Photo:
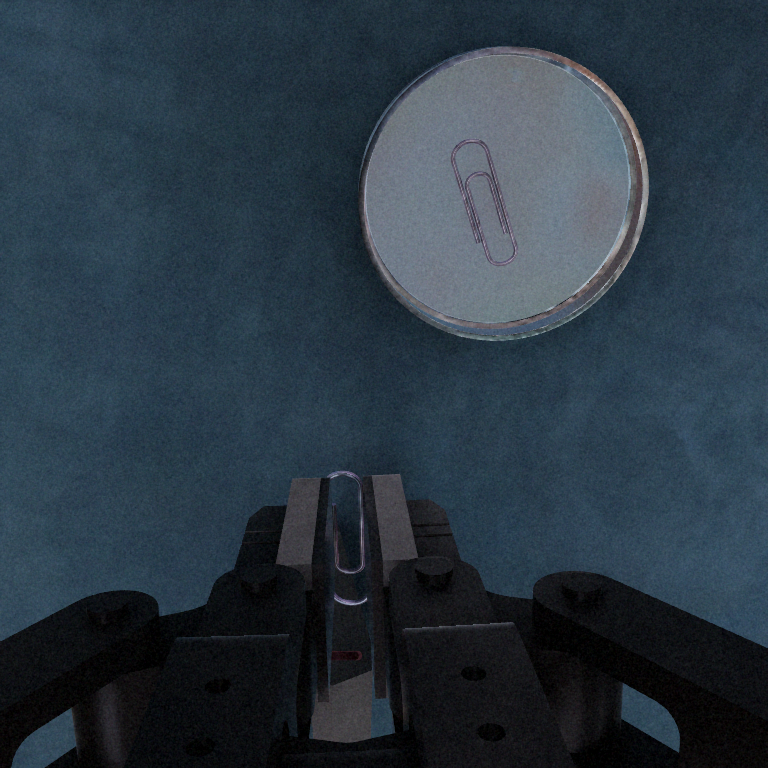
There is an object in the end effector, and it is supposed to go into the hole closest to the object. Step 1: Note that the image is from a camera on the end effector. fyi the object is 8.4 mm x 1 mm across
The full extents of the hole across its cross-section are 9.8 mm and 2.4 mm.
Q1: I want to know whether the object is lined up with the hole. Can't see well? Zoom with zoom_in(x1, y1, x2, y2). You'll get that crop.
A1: zoom_in(190, 410, 480, 700)
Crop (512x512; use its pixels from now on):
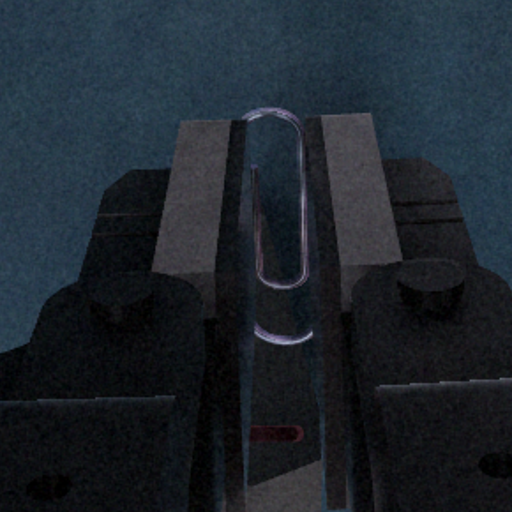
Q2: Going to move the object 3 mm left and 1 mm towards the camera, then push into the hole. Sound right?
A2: No. Swing the object's tail end 3.1° right, pivoting on its leading end. Turn it 6.5° counterclockwise, as seen from its tail end. Then make that move, and push it straight in.
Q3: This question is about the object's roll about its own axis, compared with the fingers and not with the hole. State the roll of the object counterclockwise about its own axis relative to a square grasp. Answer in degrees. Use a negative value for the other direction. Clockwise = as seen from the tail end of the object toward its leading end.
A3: -7.2
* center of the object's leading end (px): [284, 344]
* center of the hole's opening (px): [253, 433]
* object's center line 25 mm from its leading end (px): [275, 139]
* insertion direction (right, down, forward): [-0.03, 0.93, 0.36]
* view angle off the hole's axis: 51.5°
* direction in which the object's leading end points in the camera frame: [0.02, 0.93, 0.37]
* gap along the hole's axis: 11 mm
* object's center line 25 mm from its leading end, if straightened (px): [288, 138]
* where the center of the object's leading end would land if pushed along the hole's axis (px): [283, 429]
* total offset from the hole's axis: 3 mm
